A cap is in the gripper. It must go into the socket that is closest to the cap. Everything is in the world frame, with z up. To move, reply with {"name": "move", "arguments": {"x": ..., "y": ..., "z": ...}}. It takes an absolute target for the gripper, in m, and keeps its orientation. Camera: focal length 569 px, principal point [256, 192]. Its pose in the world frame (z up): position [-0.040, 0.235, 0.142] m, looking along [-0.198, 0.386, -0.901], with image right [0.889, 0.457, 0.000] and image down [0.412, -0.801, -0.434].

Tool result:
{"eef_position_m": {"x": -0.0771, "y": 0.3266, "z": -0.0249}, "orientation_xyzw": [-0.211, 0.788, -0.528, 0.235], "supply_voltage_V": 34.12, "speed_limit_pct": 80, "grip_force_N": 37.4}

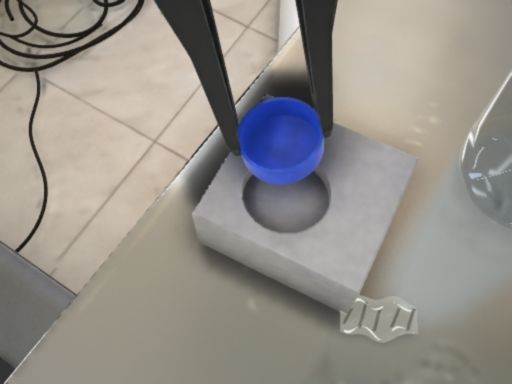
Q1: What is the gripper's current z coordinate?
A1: -0.0249
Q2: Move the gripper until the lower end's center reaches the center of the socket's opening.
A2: {"name": "move", "arguments": {"x": -0.0700, "y": 0.3155, "z": -0.0326}}
